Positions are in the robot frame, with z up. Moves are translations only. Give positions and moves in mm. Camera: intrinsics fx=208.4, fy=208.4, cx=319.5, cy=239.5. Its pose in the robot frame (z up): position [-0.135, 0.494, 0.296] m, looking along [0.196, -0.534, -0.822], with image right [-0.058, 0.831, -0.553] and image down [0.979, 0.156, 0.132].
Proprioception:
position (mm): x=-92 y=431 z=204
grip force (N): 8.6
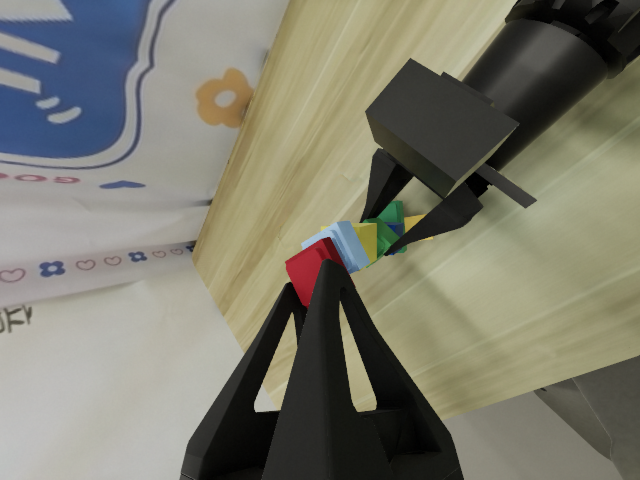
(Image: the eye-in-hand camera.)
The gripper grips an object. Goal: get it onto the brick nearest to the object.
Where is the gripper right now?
x=-92 y=431 z=204
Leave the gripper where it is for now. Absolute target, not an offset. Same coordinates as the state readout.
x=-92 y=431 z=204
